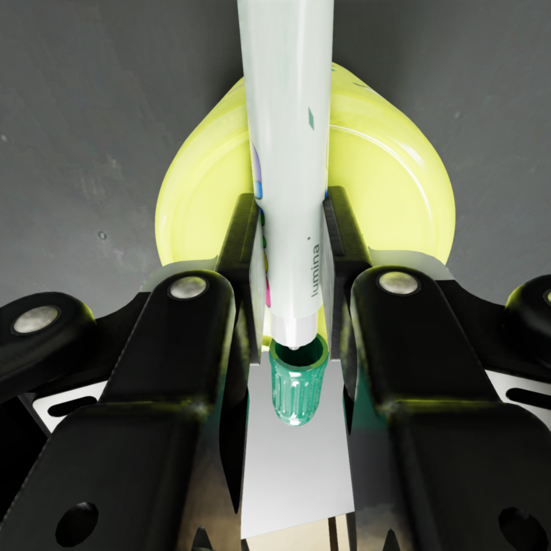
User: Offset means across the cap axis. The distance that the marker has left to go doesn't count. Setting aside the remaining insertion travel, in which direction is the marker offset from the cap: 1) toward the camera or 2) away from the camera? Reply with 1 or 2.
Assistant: 1

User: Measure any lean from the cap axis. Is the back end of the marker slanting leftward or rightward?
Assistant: It slants leftward.

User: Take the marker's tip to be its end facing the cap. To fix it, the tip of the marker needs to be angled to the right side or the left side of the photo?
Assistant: It needs to be angled to the left side.

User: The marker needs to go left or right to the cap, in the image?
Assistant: Right

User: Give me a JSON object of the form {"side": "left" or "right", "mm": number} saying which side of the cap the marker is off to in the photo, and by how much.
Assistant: {"side": "left", "mm": 1}
